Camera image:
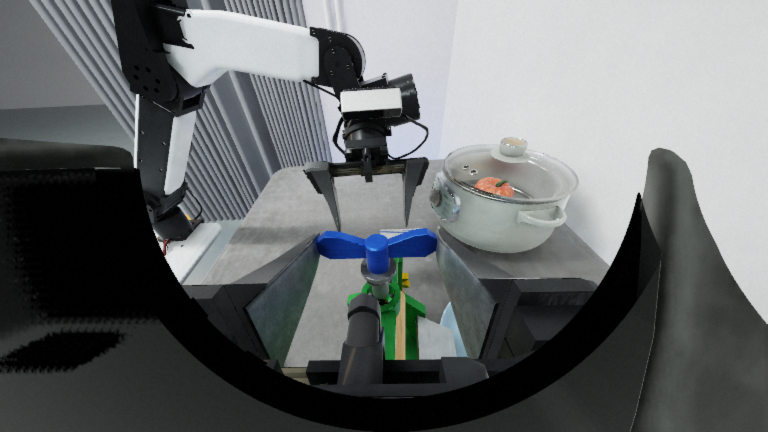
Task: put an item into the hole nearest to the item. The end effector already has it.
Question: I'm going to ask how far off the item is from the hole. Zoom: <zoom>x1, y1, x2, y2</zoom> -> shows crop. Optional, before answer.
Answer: <zoom>340, 240, 440, 340</zoom>
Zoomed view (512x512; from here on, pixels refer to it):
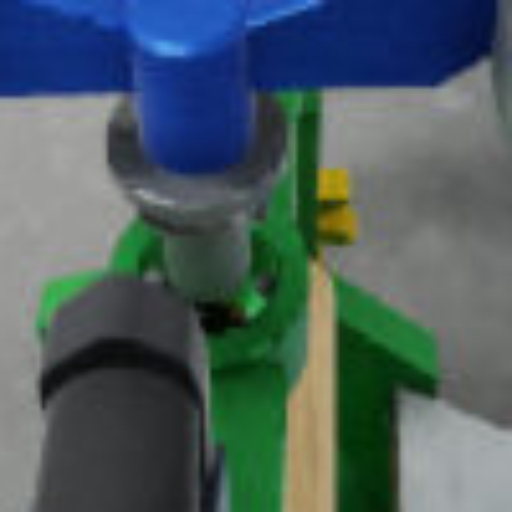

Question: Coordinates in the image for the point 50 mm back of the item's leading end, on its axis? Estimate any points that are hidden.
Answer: (188, 20)

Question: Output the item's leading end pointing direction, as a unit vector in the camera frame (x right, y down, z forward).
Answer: [0.04, 0.80, 0.60]

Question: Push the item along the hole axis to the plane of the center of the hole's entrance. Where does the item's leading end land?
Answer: (209, 280)

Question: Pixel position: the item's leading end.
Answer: (208, 270)

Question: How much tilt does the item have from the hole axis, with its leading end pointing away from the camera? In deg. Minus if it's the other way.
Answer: -2

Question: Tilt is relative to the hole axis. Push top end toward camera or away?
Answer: toward

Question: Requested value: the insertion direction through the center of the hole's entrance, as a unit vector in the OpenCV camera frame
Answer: [0.03, 0.78, 0.63]

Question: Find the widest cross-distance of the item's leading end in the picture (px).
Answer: 83 px

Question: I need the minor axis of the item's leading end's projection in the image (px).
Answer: 71 px

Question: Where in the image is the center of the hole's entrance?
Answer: (209, 268)

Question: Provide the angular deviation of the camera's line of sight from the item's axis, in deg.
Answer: 35°

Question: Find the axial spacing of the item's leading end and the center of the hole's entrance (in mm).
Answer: 2.7 mm
